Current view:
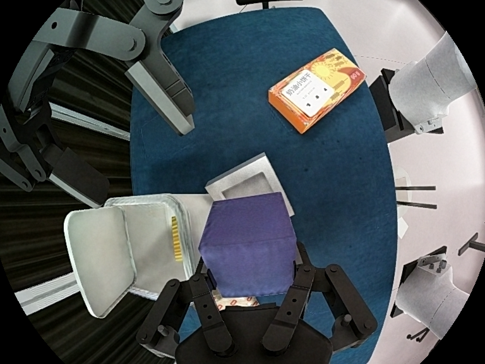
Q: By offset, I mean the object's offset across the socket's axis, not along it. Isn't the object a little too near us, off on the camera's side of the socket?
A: Yes

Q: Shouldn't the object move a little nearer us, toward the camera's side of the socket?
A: No

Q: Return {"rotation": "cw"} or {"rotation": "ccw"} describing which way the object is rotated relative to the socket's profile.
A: {"rotation": "cw"}

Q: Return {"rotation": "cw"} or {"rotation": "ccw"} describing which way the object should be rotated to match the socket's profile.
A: {"rotation": "ccw"}
